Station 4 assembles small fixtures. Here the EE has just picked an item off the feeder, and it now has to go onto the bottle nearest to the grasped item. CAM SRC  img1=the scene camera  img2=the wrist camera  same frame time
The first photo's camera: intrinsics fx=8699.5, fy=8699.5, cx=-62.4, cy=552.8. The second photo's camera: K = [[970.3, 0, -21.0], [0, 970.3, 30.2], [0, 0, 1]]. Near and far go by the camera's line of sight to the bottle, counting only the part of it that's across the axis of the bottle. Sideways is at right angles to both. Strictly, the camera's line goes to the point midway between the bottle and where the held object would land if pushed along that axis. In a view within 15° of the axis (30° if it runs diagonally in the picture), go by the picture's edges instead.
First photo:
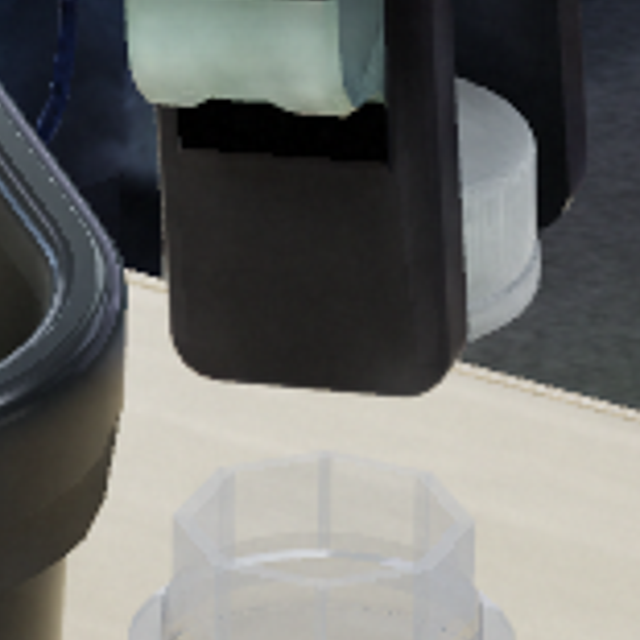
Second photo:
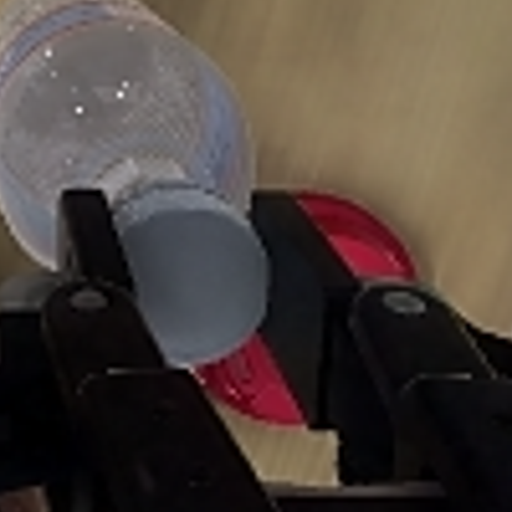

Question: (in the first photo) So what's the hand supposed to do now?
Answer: Shift the item 1.8 mm to the left. Then push it straight on.
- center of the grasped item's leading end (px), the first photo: (351, 274)
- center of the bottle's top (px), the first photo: (323, 518)
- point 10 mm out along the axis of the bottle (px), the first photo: (325, 404)
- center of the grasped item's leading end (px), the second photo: (172, 259)
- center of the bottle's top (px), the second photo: (152, 225)
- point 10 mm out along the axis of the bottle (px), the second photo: (161, 244)
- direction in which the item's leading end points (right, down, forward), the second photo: [0.01, -0.15, 0.99]
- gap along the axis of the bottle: 21.4 mm
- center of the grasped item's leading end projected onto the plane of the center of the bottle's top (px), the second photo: (151, 216)
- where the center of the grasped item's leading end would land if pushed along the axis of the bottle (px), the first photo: (346, 520)
